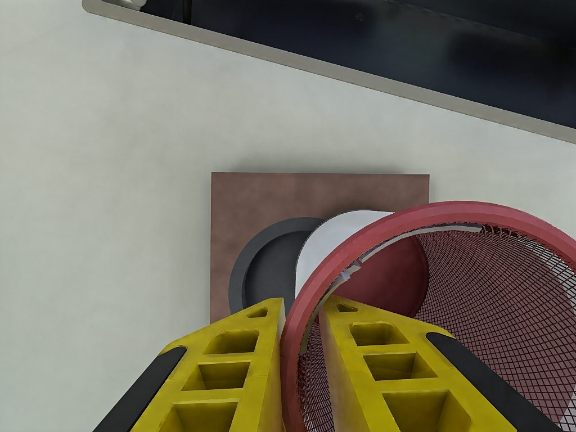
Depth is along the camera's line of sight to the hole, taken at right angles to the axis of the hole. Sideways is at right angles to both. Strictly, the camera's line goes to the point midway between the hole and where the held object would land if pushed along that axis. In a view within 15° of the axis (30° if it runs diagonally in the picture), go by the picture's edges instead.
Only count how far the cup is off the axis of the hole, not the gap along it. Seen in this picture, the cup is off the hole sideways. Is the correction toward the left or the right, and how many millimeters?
Toward the left, 35.7 mm
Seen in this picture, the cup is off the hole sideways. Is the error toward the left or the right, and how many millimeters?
Toward the right, 35.7 mm
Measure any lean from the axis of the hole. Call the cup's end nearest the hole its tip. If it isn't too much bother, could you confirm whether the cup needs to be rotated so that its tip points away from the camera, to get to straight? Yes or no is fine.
Yes
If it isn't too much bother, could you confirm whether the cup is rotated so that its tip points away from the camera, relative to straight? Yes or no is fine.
No
